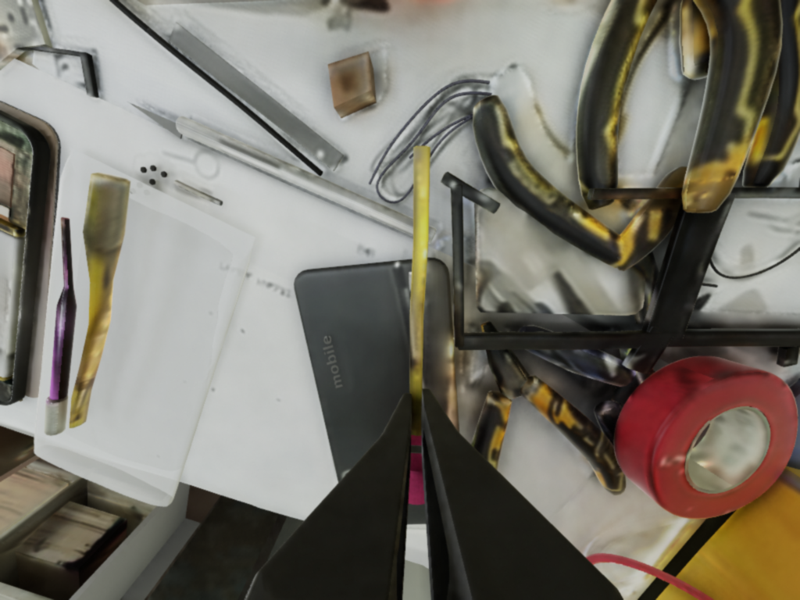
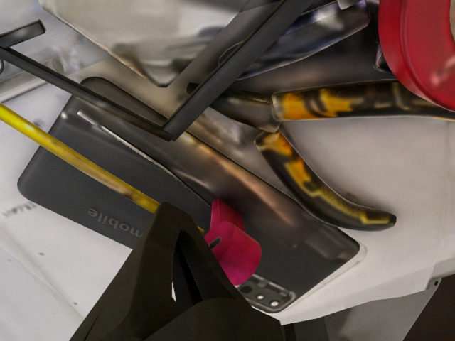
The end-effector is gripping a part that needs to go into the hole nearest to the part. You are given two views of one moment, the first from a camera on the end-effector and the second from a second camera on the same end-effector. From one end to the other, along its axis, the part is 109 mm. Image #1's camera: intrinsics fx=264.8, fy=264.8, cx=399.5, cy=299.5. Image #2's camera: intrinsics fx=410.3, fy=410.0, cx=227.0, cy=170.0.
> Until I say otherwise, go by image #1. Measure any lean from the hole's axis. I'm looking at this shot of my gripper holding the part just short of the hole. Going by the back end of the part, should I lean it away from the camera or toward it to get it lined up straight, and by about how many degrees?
Away from the camera, 3°
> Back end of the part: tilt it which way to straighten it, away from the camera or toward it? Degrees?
Away from the camera, 3°
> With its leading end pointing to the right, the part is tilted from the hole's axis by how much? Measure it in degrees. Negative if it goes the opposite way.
0
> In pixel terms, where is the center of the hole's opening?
[416, 449]
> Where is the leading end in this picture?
[416, 433]
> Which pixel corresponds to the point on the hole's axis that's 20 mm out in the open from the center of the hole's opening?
[417, 410]
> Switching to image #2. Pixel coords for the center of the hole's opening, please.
[214, 243]
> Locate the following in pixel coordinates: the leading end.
[200, 234]
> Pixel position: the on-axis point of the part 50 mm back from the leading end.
[98, 171]
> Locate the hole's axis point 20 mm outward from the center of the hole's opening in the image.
[179, 219]
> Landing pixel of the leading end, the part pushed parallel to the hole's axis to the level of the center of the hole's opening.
[214, 244]
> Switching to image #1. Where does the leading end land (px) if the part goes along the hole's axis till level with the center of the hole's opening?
[415, 449]
